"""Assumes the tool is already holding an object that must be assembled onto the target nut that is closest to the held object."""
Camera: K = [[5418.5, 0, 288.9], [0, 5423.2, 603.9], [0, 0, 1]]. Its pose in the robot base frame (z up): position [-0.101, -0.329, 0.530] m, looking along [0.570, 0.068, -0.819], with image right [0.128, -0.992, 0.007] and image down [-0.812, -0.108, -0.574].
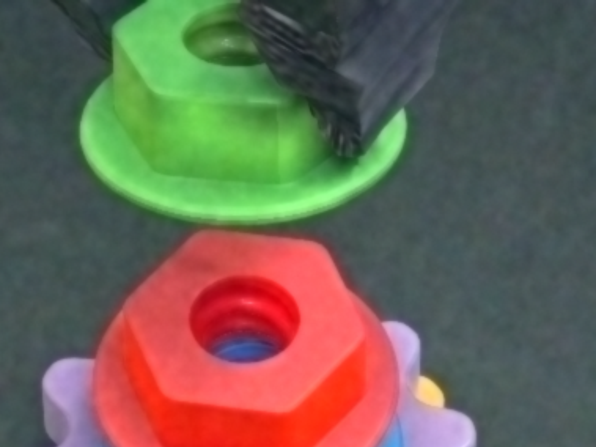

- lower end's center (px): (243, 137)
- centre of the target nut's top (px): (245, 317)
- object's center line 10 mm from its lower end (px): (240, 58)
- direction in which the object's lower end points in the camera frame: [0.02, 0.78, 0.63]
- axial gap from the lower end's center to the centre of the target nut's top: 30.4 mm
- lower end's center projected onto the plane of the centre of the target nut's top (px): (243, 314)

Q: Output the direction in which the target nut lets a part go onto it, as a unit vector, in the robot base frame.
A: [0.00, 0.00, -1.00]

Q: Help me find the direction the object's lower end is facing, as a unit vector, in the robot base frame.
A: [-0.27, -0.06, -0.96]

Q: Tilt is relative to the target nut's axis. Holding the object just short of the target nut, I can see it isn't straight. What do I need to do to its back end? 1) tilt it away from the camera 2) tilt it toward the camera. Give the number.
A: 2

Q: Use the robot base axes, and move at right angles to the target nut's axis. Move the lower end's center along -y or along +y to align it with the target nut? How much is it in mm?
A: -y, 0.2 mm
